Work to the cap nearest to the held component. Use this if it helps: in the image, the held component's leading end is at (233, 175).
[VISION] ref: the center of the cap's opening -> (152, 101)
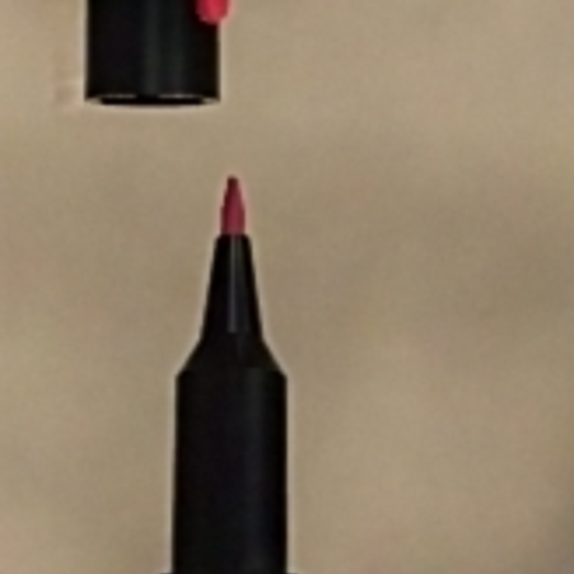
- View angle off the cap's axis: 85°
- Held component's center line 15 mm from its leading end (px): (231, 365)
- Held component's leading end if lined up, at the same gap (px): (152, 178)
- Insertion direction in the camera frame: [0.00, -1.00, 0.04]
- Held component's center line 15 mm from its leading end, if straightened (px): (233, 369)
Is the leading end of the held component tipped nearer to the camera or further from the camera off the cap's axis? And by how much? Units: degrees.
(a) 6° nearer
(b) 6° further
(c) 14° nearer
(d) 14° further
d
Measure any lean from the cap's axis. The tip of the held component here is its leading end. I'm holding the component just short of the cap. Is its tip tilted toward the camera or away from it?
Away from the camera.
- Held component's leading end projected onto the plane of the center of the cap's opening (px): (233, 96)
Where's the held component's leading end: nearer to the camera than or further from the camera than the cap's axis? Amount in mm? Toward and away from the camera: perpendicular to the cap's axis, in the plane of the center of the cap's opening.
Hard to tell from this view: probably between 14.0 mm nearer and 1.0 mm nearer. A closer look or another angle would help.
